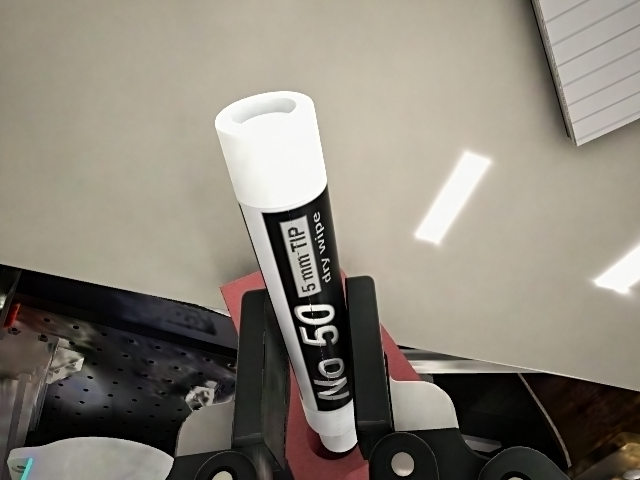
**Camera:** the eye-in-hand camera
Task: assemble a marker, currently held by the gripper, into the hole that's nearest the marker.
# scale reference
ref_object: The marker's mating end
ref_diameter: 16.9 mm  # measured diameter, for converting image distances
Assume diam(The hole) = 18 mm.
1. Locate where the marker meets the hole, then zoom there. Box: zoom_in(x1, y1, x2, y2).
zoom_in(230, 240, 470, 480)
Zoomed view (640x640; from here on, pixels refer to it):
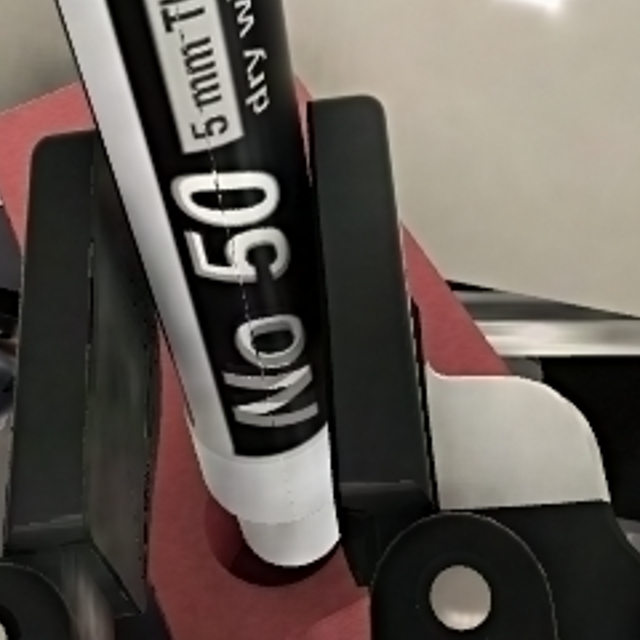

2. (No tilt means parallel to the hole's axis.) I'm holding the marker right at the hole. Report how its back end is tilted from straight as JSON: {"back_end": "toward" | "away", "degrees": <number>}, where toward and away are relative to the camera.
{"back_end": "away", "degrees": 4}

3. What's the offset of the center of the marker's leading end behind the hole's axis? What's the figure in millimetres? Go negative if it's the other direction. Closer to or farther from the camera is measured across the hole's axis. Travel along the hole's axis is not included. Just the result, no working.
-6.6

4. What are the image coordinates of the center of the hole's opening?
(275, 514)

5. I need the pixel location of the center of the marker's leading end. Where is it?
(293, 516)

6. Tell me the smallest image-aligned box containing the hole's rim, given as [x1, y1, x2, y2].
[204, 447, 348, 586]

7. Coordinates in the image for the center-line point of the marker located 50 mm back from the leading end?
(222, 215)

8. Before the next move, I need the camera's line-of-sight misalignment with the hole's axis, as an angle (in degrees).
28°

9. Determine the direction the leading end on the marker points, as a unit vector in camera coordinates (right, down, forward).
[0.15, 0.79, 0.59]

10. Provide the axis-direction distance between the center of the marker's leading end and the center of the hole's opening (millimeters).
10.5 mm

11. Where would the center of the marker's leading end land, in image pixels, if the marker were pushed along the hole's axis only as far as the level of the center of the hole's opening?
(303, 559)

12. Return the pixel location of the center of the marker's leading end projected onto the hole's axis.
(263, 470)

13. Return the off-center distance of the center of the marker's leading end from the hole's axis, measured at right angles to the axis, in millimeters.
6.9 mm
